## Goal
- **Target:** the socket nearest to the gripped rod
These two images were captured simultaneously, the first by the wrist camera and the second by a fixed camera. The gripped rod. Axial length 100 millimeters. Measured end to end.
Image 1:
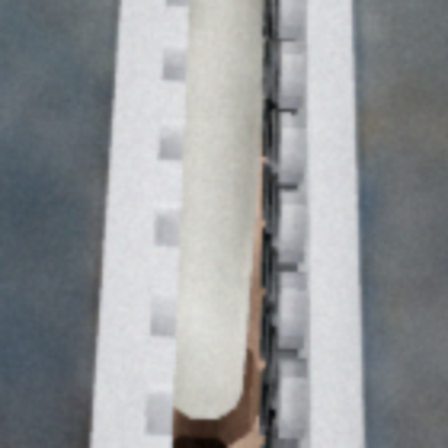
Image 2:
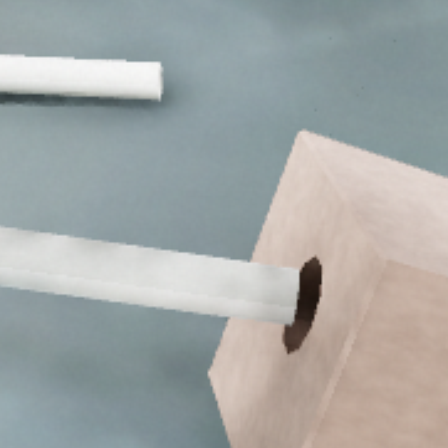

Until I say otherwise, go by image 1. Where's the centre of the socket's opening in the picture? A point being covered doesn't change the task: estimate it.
(197, 388)
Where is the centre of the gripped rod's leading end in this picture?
(203, 388)
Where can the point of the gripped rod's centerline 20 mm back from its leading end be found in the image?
(214, 193)
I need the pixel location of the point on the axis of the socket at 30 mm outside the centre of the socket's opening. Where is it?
(197, 194)
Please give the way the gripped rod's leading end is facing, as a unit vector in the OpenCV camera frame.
[-0.01, 0.78, 0.63]
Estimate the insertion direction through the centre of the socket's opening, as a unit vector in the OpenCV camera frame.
[0.03, 0.58, 0.82]
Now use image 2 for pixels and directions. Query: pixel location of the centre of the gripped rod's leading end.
(295, 297)
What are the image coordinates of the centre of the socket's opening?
(302, 305)
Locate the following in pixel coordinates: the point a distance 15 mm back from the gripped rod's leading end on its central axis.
(135, 275)
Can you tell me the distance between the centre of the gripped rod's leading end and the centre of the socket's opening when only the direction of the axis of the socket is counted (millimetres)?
0.8
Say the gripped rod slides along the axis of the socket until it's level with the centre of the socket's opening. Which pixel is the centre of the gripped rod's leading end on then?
(303, 299)
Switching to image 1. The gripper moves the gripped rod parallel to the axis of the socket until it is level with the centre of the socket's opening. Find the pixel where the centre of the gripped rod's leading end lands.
(203, 392)
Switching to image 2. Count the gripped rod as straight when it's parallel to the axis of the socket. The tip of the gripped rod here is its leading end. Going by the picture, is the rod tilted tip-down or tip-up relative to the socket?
tip-up
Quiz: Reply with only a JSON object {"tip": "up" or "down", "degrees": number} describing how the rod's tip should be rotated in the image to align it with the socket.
{"tip": "down", "degrees": 8}
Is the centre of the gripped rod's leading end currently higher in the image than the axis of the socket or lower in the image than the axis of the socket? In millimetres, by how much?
0.5 mm higher
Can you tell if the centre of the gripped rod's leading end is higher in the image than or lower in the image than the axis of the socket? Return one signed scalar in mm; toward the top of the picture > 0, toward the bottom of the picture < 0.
+0.5
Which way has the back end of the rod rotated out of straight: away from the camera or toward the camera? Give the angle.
Away from the camera, 14°
